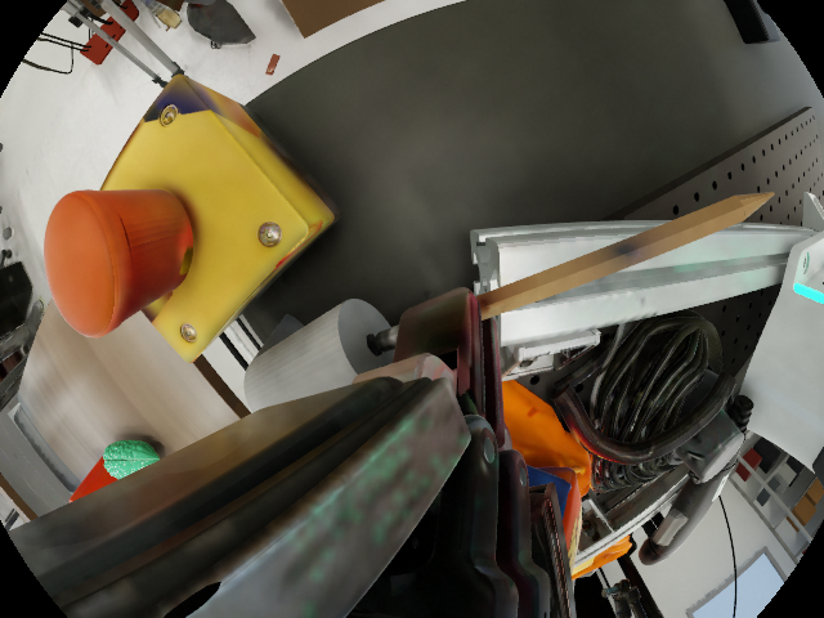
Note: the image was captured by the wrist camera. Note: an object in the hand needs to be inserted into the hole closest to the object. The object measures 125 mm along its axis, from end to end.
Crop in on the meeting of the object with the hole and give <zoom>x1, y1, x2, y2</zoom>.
<zoom>310, 270, 440, 400</zoom>
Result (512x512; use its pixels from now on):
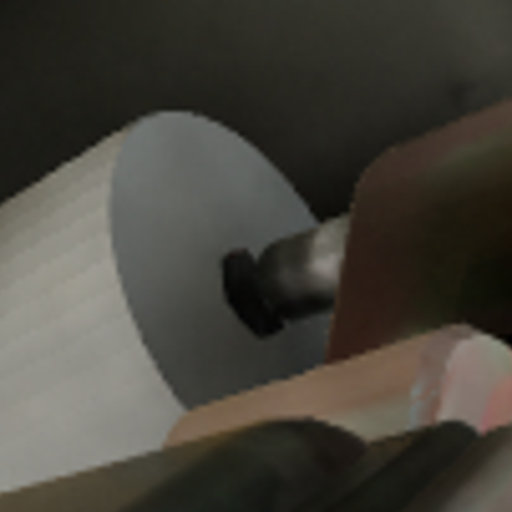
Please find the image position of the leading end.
(279, 284)
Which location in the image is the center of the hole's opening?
(252, 293)
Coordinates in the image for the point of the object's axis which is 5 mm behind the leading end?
(328, 267)
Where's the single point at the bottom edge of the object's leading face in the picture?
(295, 324)
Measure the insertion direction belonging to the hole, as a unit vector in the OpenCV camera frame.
[-0.82, 0.44, 0.37]
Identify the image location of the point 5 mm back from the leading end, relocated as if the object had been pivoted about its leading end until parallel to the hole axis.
(329, 259)
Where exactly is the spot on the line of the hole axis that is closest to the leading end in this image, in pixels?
(267, 286)
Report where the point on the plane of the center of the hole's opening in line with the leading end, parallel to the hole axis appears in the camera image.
(265, 291)
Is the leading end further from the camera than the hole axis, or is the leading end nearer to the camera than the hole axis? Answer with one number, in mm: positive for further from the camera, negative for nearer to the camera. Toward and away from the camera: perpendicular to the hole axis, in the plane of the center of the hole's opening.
1.9
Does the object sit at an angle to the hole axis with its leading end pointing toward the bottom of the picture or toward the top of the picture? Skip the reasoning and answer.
Up
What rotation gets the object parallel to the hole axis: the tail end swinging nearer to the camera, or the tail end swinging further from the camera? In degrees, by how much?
Further, 6.9 deg
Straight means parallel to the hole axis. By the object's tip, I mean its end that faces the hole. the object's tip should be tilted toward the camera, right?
yes
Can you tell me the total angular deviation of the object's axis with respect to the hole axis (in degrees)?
9.2 deg
